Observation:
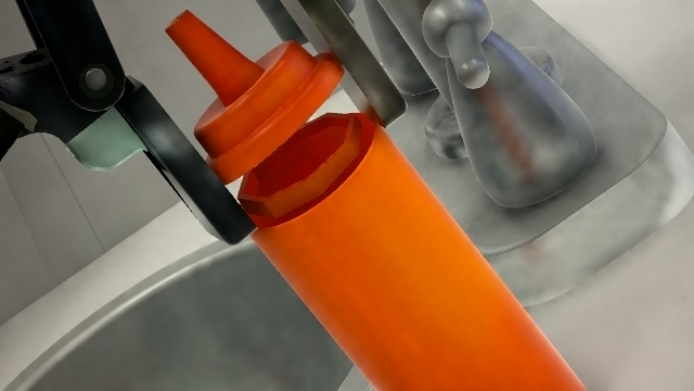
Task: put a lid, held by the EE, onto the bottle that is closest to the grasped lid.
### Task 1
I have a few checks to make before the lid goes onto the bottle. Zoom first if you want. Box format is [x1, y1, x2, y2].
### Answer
[170, 0, 450, 280]
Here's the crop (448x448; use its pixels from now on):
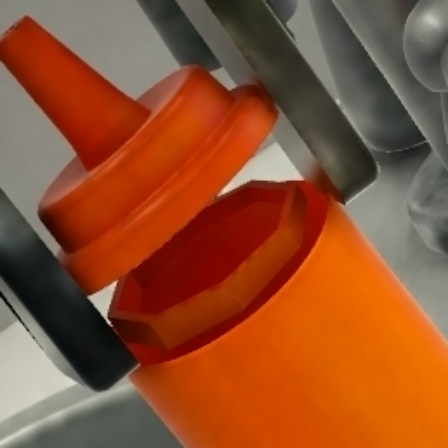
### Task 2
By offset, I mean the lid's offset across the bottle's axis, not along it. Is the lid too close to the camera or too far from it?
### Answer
Too close
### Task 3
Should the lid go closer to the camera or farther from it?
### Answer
Farther
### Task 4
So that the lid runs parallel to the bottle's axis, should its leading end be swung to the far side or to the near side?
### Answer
far side
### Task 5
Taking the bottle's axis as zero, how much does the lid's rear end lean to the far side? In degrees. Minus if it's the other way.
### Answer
11
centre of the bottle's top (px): [200, 250]
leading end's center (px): [179, 206]
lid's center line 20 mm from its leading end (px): [75, 87]
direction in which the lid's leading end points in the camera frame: [0.65, 0.74, 0.19]
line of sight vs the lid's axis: 81°
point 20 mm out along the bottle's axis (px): [115, 128]
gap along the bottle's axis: 7.9 mm
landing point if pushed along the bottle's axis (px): [212, 254]
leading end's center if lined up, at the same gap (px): [167, 203]
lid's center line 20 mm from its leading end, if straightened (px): [92, 82]
